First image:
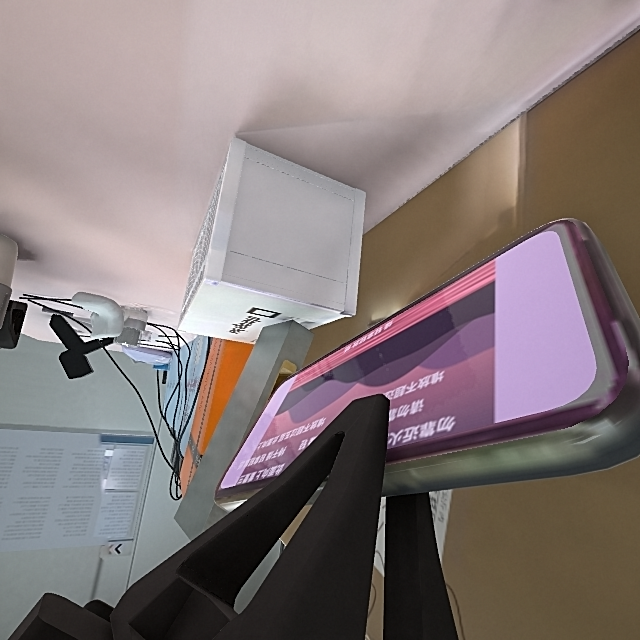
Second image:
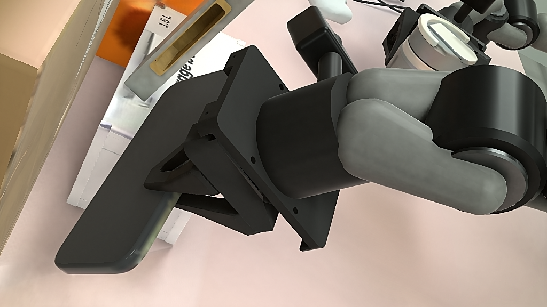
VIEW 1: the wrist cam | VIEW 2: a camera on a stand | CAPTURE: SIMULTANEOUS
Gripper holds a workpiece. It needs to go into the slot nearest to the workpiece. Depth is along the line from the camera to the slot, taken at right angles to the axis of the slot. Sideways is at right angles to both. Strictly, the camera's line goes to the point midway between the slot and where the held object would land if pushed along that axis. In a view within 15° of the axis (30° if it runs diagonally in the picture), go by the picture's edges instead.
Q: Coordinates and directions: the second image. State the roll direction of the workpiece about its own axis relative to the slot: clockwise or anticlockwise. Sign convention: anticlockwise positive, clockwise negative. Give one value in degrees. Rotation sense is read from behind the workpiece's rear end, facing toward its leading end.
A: -16
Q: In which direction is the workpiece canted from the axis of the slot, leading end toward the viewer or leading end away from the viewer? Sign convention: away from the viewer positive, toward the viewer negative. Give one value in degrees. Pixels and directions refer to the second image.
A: -18
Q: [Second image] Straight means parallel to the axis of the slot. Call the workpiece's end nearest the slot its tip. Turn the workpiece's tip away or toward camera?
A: away
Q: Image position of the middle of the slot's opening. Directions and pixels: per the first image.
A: [266, 421]
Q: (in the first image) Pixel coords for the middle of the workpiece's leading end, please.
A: [253, 439]
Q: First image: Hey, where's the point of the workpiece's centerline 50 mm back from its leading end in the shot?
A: [306, 417]
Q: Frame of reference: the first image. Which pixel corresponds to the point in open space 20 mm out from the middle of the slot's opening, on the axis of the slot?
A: [281, 424]
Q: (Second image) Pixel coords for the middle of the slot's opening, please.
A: [188, 38]
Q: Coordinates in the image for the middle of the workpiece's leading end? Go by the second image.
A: [208, 78]
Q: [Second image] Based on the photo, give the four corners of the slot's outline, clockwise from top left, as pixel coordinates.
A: [153, 62], [216, 2], [226, 12], [163, 72]
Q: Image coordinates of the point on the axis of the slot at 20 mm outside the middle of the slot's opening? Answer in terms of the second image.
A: [179, 49]
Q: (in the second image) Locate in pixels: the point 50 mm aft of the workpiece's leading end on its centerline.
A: [177, 128]
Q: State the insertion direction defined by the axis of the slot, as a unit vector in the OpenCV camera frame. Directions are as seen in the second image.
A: [0.24, -0.55, 0.80]
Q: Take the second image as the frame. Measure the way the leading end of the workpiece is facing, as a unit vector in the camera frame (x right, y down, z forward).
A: [0.37, -0.74, 0.57]
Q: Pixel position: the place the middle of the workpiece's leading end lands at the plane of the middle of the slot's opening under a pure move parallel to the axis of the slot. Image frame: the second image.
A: [226, 51]
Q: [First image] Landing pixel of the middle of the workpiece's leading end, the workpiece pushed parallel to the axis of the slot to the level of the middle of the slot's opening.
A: [224, 429]
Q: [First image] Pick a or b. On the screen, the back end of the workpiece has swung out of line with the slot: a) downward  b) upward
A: b
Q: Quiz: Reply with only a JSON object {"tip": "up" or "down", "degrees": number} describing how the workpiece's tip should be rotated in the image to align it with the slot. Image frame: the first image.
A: {"tip": "up", "degrees": 18}
